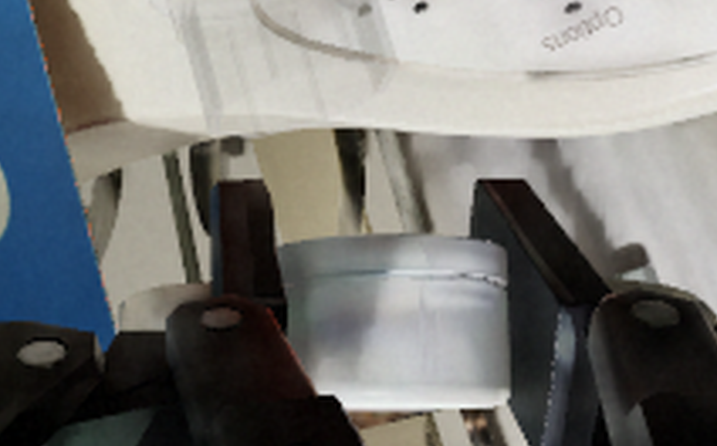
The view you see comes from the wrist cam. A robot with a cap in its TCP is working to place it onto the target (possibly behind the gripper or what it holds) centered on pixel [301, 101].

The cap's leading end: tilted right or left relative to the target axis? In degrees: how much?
15° right
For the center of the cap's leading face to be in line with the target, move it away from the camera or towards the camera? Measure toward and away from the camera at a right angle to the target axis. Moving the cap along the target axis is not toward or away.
Towards
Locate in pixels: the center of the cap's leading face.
[382, 254]
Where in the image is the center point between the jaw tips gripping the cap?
[363, 235]
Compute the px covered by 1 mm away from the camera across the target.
2.2
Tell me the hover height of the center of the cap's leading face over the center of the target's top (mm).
22
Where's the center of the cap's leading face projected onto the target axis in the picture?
[347, 260]
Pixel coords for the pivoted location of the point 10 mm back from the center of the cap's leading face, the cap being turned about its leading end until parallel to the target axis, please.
[404, 328]
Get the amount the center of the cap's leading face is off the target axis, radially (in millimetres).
5
